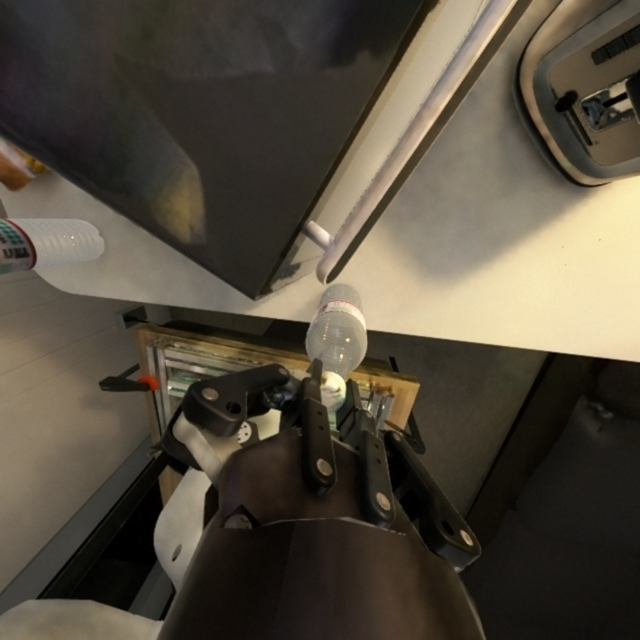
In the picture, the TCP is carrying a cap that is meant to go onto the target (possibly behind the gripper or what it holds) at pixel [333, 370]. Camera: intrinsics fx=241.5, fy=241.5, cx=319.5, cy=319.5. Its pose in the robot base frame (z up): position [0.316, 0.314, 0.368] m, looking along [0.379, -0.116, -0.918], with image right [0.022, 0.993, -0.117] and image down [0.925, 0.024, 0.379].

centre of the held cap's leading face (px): [327, 386]
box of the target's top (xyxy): [319, 357, 347, 381]
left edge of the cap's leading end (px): [309, 384]
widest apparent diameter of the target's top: 29 px
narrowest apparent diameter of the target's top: 24 px
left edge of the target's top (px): [319, 368]
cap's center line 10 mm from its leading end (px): [326, 395]
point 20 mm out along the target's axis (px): [331, 384]
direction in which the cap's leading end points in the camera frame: [0.13, -0.36, 0.92]
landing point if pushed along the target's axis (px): [330, 367]
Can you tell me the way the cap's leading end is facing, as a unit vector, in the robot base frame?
[0.02, 0.01, -1.00]
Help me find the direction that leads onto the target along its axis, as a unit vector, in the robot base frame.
[0.00, 0.00, -1.00]
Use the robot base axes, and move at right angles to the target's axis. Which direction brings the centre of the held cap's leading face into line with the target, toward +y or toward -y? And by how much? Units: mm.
+y, 2.6 mm
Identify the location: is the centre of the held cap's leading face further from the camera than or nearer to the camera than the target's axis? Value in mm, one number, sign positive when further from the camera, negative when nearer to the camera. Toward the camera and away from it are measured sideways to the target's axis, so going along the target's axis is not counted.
-2.1
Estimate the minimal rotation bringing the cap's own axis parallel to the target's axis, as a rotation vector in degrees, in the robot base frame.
[-1, 1, 0]
